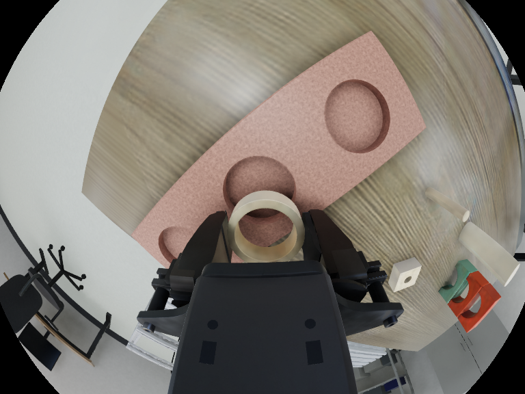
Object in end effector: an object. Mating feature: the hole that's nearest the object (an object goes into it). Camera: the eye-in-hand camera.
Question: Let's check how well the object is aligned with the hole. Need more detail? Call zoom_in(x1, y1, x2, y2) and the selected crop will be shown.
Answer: zoom_in(170, 110, 370, 310)
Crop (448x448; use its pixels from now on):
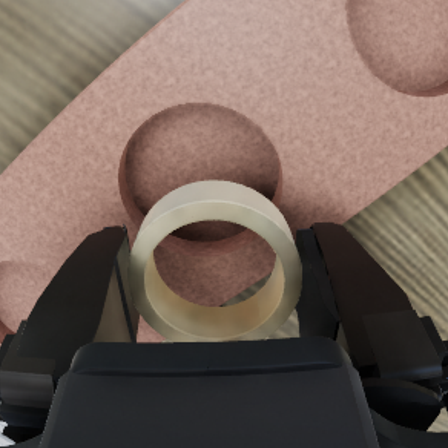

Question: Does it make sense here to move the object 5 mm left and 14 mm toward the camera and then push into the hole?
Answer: No. Tilt the object's tail end 3° away from the camera, pivoting on its leading end. Then make that move, and slide it straight in.
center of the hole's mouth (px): (200, 184)
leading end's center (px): (215, 254)
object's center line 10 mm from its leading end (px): (214, 273)
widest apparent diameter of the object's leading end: 156 px
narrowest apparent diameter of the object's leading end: 138 px
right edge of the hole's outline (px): (283, 190)
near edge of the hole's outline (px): (204, 102)
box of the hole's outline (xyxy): [118, 102, 282, 256]
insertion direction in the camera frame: [0.03, -0.38, 0.92]
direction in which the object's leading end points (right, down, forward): [0.02, -0.33, 0.94]
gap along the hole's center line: 12 mm
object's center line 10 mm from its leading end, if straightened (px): (214, 275)
